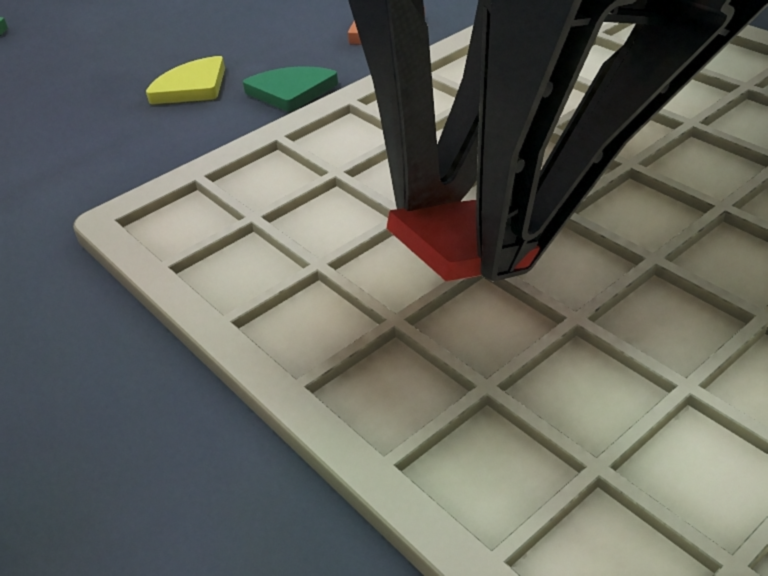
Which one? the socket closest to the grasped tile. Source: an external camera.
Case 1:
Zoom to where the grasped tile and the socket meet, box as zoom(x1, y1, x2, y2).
zoom(270, 100, 620, 450)
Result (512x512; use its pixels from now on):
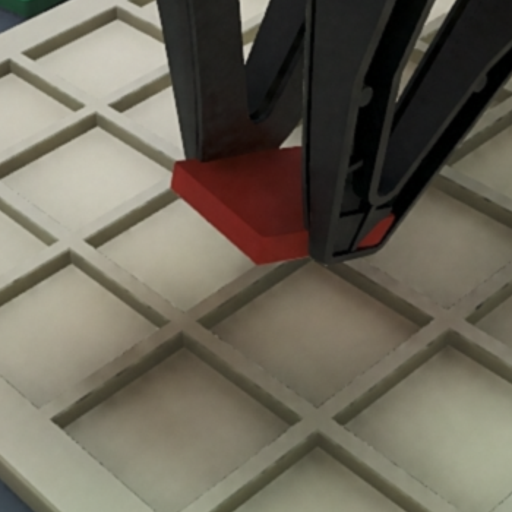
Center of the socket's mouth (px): (314, 320)
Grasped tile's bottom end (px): (277, 215)
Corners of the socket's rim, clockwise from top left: (197, 321), (312, 244), (433, 318), (316, 407)
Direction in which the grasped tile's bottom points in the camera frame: [-0.15, 0.85, 0.50]
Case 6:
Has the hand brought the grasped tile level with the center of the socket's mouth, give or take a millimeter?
No
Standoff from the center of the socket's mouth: 16.3 mm
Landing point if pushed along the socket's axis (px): (279, 293)
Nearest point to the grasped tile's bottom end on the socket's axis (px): (314, 241)
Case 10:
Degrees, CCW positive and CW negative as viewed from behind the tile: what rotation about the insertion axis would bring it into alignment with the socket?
11°
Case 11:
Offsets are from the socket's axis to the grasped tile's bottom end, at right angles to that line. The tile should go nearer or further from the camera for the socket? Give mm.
Nearer, 6.4 mm.
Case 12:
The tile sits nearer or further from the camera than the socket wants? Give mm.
Further, 6.4 mm.
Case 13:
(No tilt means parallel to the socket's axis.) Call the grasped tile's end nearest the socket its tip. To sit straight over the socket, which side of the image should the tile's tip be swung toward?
Right
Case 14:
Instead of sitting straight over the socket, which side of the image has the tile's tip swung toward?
Left
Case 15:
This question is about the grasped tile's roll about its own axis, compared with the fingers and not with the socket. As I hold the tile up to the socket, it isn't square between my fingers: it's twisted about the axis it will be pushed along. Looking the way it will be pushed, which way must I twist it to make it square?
Counterclockwise
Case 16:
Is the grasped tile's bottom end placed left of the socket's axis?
Yes
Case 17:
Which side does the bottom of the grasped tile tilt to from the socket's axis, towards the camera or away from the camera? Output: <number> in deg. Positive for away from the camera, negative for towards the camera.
-12
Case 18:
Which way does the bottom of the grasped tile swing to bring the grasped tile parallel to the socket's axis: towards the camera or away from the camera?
Away
